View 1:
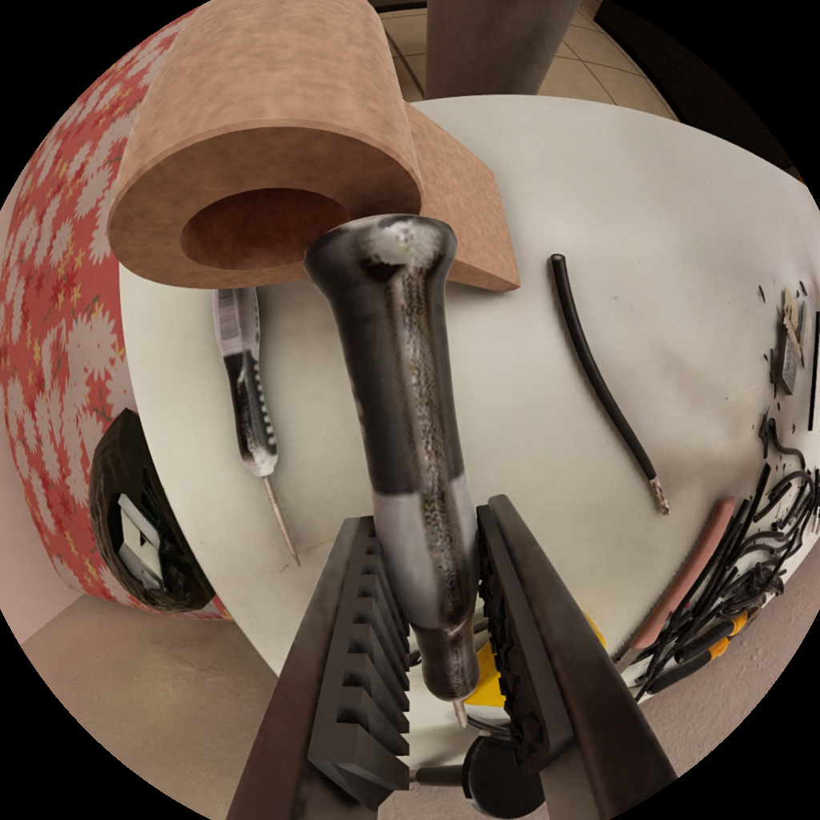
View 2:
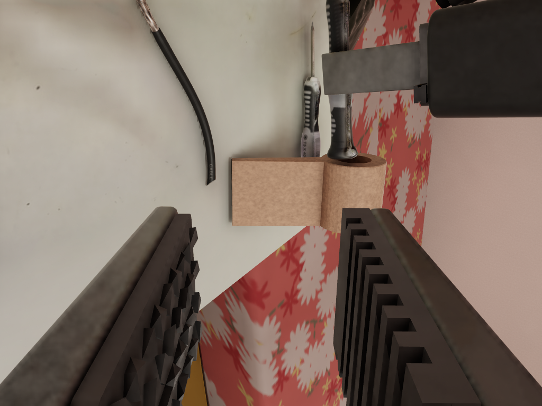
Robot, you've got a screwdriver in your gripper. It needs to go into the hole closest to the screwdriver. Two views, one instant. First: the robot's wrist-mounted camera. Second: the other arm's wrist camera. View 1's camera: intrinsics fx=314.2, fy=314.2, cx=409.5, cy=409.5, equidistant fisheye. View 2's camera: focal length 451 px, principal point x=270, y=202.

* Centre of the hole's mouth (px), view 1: x=265, y=237
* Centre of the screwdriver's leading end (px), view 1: x=377, y=236
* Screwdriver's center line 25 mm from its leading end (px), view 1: x=408, y=421
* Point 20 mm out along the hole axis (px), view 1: x=278, y=378
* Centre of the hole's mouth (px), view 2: x=353, y=159
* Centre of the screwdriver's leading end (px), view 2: x=342, y=157
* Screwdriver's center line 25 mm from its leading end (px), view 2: x=341, y=118
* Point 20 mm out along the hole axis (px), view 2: x=355, y=129
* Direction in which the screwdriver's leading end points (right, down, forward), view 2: [0.08, 0.96, 0.28]
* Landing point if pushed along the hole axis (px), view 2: x=342, y=163
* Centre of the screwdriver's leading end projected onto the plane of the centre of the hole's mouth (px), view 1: x=374, y=213
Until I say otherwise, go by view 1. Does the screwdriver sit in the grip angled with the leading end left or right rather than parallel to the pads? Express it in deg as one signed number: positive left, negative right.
-1
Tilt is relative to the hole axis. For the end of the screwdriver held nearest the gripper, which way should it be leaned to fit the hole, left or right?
left
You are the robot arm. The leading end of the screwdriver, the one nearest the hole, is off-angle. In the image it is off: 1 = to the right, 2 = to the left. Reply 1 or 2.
2
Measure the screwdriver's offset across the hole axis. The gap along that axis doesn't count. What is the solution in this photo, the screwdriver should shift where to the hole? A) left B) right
A
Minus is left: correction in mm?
-15 mm
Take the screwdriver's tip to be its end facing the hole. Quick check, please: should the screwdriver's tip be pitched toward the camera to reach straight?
No
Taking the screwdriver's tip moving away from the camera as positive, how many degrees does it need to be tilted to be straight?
6°
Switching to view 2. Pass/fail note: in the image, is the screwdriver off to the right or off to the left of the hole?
Off to the left
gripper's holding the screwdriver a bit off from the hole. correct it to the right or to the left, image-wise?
to the right
